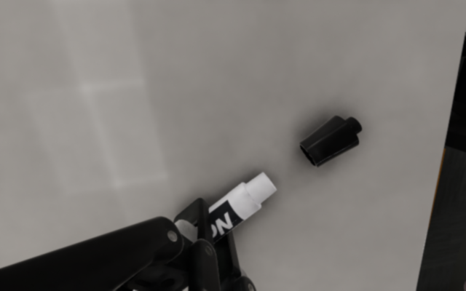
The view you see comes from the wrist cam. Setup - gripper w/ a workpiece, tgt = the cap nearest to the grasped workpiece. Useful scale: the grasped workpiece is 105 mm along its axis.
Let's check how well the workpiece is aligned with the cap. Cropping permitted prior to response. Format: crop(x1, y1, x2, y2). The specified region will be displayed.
crop(170, 100, 340, 270)
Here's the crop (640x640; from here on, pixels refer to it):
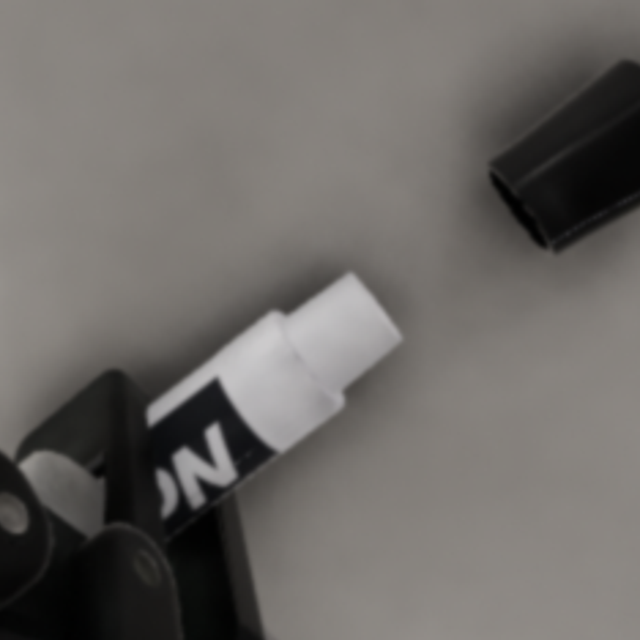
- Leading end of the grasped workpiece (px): [376, 305]
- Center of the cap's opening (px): [518, 210]
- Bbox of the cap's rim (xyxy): [488, 170, 548, 250]
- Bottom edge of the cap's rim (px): [548, 250]
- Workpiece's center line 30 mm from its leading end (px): [213, 429]
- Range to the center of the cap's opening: 12.3 cm
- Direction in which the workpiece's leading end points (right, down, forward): [0.78, -0.62, -0.11]
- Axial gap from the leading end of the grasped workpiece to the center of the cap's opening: 23.7 mm
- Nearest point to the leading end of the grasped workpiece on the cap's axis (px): [374, 305]
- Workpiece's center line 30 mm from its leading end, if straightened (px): [205, 419]
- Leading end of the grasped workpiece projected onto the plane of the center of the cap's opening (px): [516, 212]
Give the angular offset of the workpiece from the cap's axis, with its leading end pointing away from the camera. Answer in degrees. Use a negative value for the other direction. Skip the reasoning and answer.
-1
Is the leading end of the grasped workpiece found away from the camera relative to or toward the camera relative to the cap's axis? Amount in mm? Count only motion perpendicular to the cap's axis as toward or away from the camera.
Hard to tell from this view: somewhere between 3.0 mm toward and 9.0 mm away. I'd look again from closer, or from another side.
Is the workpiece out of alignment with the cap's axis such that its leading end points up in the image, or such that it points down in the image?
Up
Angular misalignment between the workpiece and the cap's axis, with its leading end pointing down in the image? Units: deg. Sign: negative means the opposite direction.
-4
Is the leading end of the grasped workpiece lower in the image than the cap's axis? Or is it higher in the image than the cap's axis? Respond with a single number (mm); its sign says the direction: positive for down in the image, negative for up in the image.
+0.2
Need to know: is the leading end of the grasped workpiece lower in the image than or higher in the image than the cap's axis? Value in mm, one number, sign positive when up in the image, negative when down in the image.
-0.2
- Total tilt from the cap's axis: 4°
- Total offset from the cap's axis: 2.9 mm
